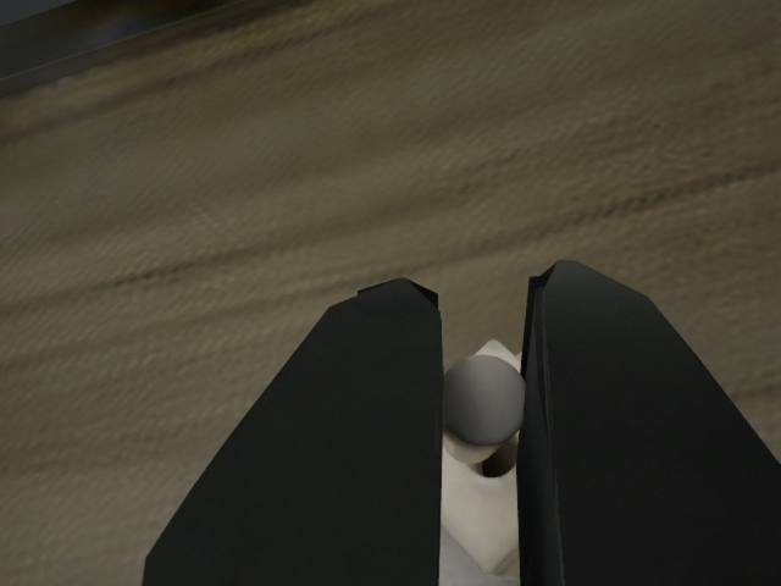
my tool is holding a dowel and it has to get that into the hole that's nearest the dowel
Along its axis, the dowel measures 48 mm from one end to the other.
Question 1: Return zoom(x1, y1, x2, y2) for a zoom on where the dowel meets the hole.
zoom(350, 320, 580, 550)
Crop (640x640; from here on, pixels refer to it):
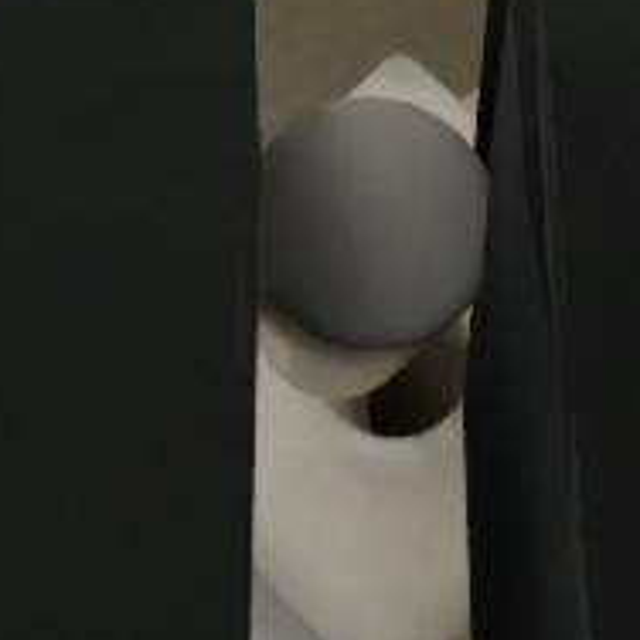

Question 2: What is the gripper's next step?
Swing the dowel's top 12° left and 8° up in the image, pivoting on its lower end. Move the dowel 2 mm right and 1 mm down in the image. Then push it straight in.

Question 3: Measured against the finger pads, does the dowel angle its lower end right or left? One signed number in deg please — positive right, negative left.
0
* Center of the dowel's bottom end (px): [333, 318]
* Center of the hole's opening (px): [392, 359]
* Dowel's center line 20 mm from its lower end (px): [344, 288]
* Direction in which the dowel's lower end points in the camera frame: [0.08, 0.26, 0.96]
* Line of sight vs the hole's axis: 14°

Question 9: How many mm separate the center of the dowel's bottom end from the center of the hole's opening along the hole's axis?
Unclear when looking along the axis: roughly 0 to 13 mm. A look from the side would help.
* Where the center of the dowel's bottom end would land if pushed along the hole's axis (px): [357, 346]
